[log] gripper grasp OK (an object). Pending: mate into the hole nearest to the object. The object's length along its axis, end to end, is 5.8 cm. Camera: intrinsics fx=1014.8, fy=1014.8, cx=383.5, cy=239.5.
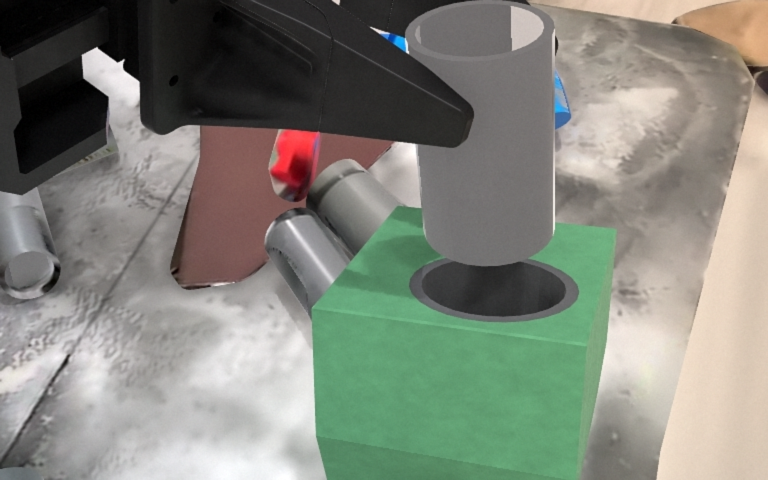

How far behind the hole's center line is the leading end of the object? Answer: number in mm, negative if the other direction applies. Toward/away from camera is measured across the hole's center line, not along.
-0.6
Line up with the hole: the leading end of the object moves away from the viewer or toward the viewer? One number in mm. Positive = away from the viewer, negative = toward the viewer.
+0.6
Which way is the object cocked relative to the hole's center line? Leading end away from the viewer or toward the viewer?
Away
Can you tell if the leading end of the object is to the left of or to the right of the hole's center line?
Left
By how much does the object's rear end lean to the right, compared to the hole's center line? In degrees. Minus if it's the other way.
-4
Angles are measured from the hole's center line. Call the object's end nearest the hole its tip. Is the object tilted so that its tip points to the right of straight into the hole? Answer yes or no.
yes
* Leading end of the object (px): (488, 227)
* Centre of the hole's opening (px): (493, 285)
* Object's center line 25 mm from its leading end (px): (484, 148)
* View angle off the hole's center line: 65°
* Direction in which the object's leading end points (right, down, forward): [0.10, 0.79, 0.60]
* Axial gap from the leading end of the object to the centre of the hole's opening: 17.2 mm
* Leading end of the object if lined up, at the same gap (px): (495, 227)
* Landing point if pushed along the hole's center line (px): (486, 286)
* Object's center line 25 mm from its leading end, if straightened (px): (492, 137)
